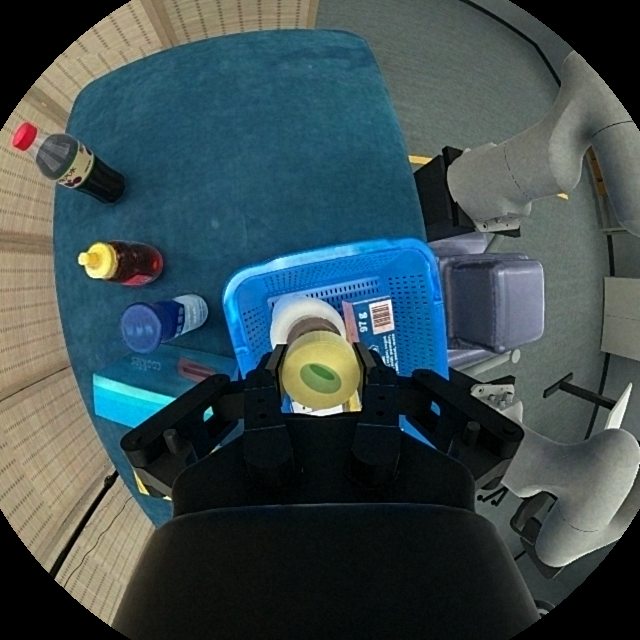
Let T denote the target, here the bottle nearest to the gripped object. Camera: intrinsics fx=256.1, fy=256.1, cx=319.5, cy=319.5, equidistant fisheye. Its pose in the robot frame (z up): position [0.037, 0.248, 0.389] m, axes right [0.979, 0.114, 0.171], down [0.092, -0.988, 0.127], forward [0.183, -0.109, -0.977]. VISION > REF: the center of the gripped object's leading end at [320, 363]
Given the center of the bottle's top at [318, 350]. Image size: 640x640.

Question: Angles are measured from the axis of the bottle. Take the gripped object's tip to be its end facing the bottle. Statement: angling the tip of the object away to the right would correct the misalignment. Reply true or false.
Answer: false
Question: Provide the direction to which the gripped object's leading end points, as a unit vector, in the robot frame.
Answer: [0.14, 0.17, -0.98]
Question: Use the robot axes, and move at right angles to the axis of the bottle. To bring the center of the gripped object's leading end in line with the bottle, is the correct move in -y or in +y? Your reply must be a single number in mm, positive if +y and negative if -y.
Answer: 0.7
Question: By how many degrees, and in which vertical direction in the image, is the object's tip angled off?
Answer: 9° up
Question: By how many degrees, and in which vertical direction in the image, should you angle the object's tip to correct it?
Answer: 9° down
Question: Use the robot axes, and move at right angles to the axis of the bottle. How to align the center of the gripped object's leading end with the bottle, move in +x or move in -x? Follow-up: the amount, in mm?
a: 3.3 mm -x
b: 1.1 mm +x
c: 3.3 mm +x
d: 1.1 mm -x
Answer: c
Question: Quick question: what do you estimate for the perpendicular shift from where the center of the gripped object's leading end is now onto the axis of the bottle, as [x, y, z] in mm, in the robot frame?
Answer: [3.3, 0.7, 0.0]
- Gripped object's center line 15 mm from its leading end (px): [320, 376]
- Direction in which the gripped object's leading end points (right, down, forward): [-0.01, -0.28, 0.96]
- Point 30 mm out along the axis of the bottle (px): [327, 363]
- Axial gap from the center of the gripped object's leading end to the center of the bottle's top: 27.3 mm
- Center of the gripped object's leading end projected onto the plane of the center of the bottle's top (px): [313, 351]
